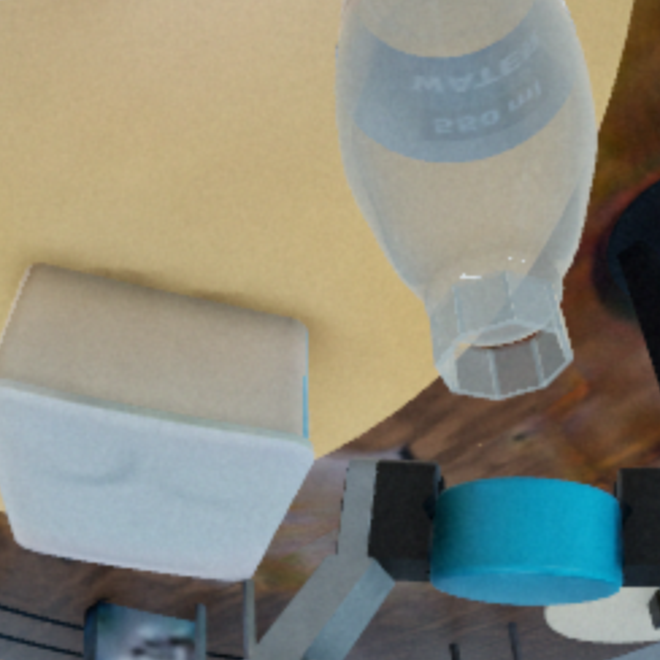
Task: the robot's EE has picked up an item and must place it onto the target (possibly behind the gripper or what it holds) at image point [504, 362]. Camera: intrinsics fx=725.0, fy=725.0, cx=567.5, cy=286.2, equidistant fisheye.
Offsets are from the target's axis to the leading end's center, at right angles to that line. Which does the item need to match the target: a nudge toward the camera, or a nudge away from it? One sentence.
It needs a nudge toward the camera.

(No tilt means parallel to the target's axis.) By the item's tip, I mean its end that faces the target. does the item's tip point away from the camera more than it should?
no

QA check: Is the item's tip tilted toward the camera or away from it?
The tip is tilted 5° toward the camera.

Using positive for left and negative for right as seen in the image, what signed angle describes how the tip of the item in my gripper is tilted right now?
-12°
